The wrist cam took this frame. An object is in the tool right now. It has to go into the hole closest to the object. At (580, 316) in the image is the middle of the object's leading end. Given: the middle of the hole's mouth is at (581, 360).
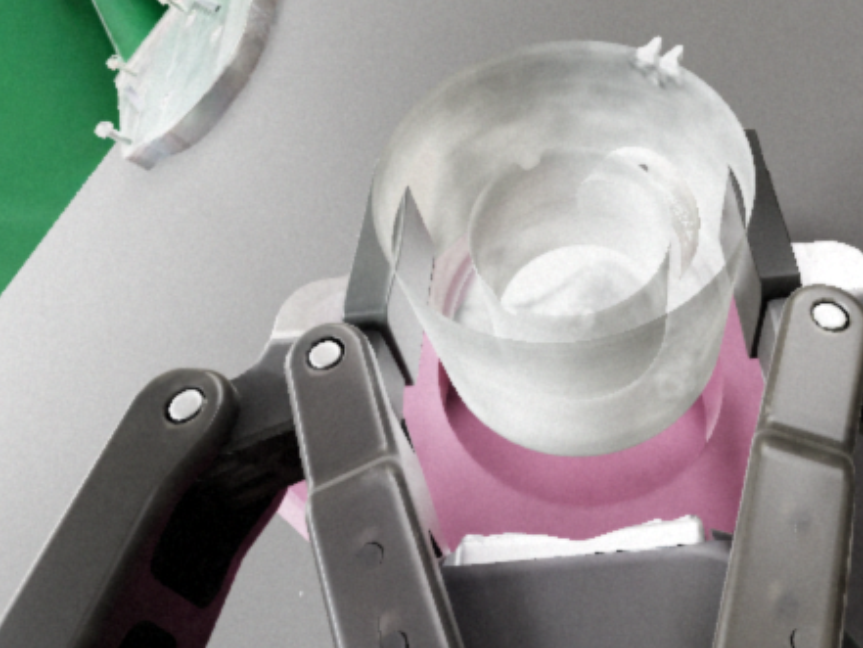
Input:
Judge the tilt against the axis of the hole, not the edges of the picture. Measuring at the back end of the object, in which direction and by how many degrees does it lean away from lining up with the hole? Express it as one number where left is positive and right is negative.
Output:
+6°
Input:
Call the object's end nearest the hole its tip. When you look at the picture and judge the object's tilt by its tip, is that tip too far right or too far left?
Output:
The tip is too far right.
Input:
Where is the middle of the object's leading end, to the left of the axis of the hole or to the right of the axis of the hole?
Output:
Left
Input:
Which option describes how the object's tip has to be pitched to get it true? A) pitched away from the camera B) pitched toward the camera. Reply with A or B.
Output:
B
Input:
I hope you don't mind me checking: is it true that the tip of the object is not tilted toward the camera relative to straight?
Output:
Yes
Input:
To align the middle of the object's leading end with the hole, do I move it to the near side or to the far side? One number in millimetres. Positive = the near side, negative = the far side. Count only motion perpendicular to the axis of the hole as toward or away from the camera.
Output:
6
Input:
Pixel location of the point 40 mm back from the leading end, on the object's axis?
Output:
(565, 202)
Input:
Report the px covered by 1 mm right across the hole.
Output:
4.8
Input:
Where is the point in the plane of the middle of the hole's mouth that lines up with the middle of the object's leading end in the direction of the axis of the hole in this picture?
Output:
(578, 334)
